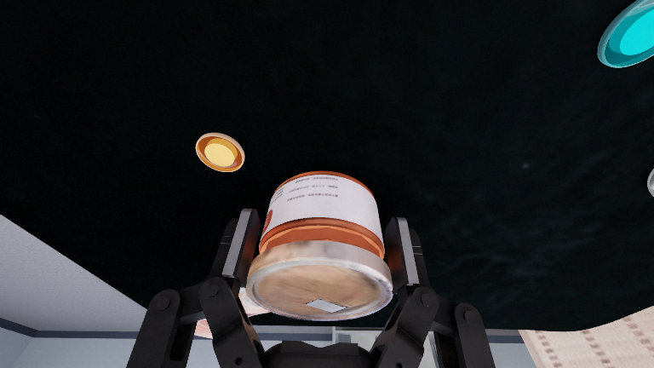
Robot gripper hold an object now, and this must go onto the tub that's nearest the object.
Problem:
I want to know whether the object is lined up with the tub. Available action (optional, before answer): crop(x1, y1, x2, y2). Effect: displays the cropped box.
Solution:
crop(190, 98, 460, 368)
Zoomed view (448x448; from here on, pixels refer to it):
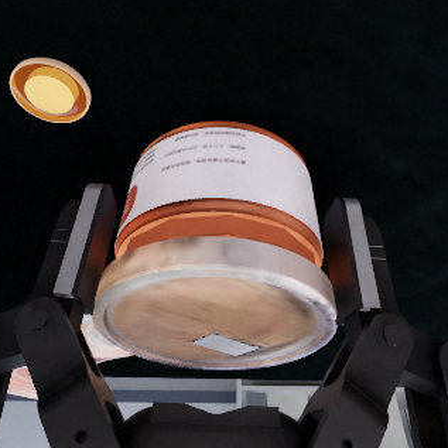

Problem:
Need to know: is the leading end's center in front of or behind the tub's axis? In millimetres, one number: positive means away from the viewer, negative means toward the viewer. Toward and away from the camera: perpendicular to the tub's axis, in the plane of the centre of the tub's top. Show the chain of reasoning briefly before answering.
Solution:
Leading end at [215, 300], tub at [217, 288]
Gap along the axis ≈ 6.9 mm
Pushed straight on, it lands at [216, 283]
Its miss has a component of 5.4 px toward the viewer
Scale that way ≈ 1.21 px/mm
Offset = 5.4 / 1.21 = 4.5 mm
Answer: -4.5
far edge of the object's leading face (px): [214, 344]
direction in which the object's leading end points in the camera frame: [0.02, -0.69, 0.73]
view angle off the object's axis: 65°
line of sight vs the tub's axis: 64°
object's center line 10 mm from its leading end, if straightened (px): [214, 328]
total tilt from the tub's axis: 0°
